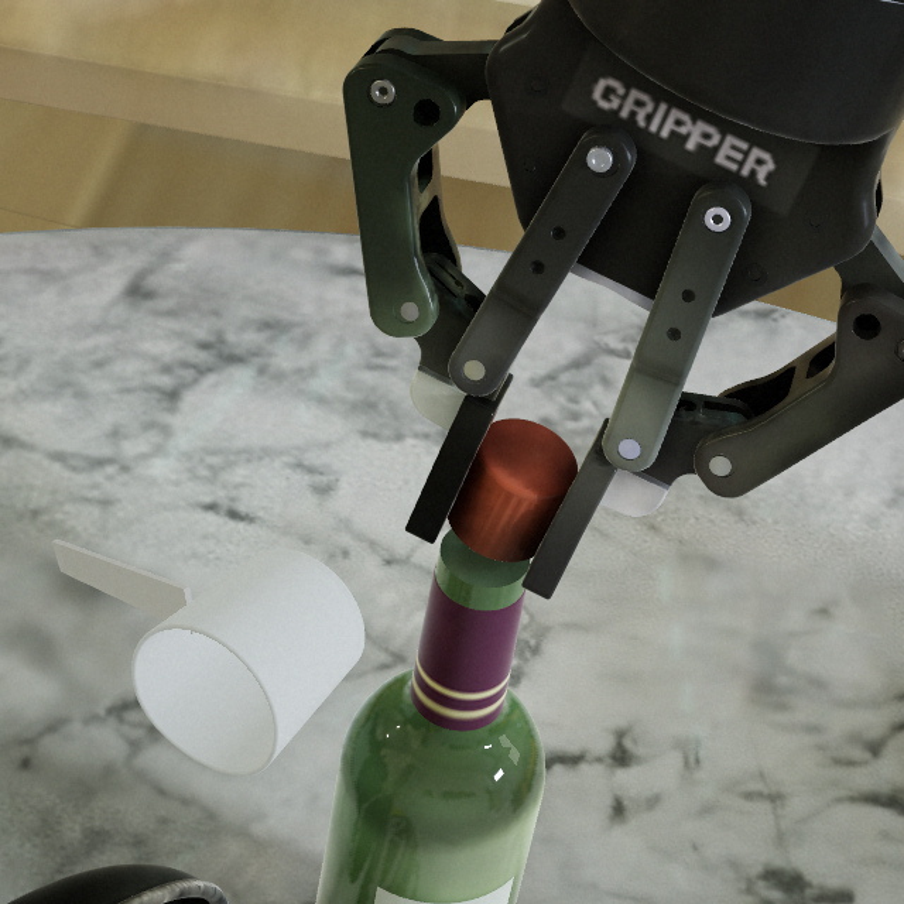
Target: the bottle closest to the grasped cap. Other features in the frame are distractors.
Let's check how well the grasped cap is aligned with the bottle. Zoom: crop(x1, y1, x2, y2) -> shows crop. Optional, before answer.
crop(390, 430, 600, 640)
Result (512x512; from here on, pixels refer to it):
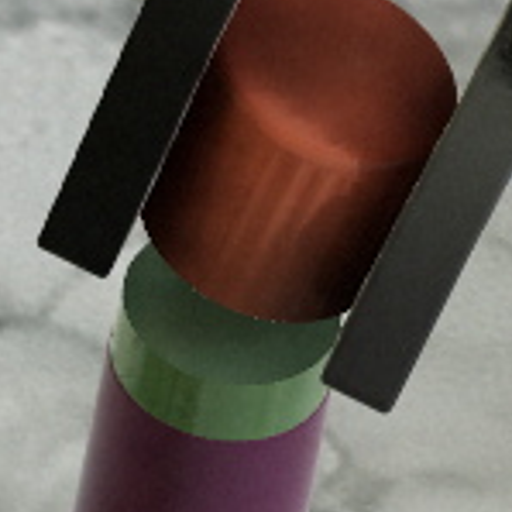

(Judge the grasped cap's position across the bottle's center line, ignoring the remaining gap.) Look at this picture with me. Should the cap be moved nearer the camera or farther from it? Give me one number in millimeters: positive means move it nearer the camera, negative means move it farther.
+1.5 mm

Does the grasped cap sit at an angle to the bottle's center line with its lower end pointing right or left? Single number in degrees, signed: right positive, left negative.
-10.2

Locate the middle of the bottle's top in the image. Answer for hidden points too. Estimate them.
(232, 301)

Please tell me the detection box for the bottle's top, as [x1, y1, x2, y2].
[121, 221, 343, 384]

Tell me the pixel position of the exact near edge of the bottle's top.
(216, 382)

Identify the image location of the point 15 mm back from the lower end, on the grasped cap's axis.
(312, 116)

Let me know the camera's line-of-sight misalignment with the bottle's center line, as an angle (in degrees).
43.8

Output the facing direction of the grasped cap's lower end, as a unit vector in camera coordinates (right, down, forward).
[-0.30, 0.66, 0.69]

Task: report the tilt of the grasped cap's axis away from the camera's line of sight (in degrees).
45.5

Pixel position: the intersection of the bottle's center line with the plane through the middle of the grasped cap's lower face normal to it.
(246, 232)
